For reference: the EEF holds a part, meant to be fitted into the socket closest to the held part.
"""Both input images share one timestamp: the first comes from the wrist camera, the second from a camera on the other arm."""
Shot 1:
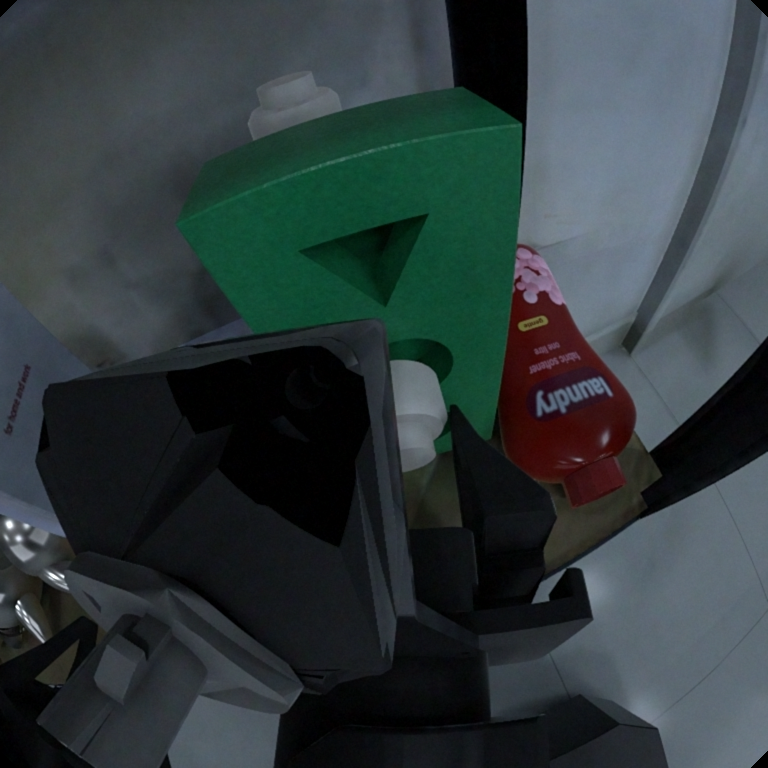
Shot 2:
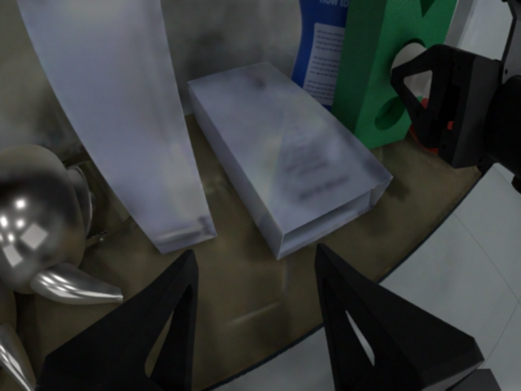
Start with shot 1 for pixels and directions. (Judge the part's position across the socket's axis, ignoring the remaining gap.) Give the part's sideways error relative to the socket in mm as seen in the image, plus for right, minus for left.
-9 mm
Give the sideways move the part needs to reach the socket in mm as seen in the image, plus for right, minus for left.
+9 mm
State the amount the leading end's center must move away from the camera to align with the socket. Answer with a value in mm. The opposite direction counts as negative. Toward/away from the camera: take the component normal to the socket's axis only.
-1
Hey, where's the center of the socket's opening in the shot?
(404, 372)
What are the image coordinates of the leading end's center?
(388, 391)
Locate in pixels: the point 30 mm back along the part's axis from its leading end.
(402, 454)
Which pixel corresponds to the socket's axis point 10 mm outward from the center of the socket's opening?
(409, 391)
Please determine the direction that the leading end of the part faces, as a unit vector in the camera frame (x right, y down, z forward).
[-0.18, -0.83, 0.53]
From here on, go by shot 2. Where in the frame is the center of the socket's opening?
(409, 60)
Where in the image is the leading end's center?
(408, 65)
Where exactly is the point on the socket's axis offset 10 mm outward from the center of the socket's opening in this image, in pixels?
(417, 65)
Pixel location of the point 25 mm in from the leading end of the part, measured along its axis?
(427, 80)
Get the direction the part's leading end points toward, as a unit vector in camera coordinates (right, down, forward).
[-0.34, -0.77, 0.53]
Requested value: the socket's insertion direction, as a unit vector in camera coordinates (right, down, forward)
[-0.35, -0.77, 0.53]
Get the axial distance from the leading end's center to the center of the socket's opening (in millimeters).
7 mm
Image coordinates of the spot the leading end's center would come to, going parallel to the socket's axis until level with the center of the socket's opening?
(403, 61)
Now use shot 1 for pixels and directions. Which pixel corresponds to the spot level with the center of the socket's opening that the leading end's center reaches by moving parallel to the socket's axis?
(385, 379)
